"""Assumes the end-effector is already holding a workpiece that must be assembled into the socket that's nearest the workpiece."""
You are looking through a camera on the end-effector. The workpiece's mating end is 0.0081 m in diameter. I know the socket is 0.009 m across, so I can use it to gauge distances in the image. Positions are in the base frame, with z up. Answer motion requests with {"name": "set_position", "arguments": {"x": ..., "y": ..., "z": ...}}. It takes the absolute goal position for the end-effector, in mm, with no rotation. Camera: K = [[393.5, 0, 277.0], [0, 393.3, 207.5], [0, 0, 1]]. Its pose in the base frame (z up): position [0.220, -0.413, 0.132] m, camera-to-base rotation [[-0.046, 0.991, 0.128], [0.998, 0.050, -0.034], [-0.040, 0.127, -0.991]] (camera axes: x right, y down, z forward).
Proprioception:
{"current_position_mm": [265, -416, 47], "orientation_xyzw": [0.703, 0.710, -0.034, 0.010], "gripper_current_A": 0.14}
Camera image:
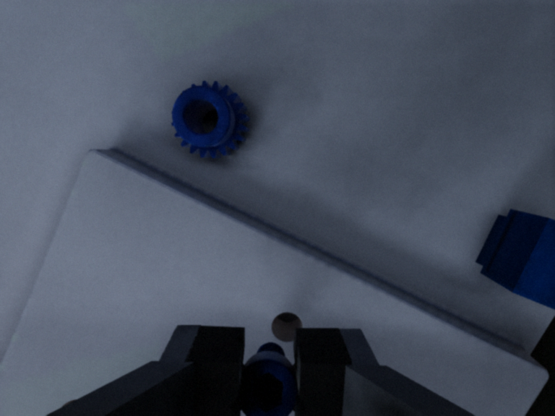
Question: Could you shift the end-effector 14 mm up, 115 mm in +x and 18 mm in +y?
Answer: {"name": "set_position", "arguments": {"x": 380, "y": -398, "z": 61}}
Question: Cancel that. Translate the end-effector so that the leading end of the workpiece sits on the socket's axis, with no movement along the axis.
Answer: {"name": "set_position", "arguments": {"x": 261, "y": -412, "z": 47}}
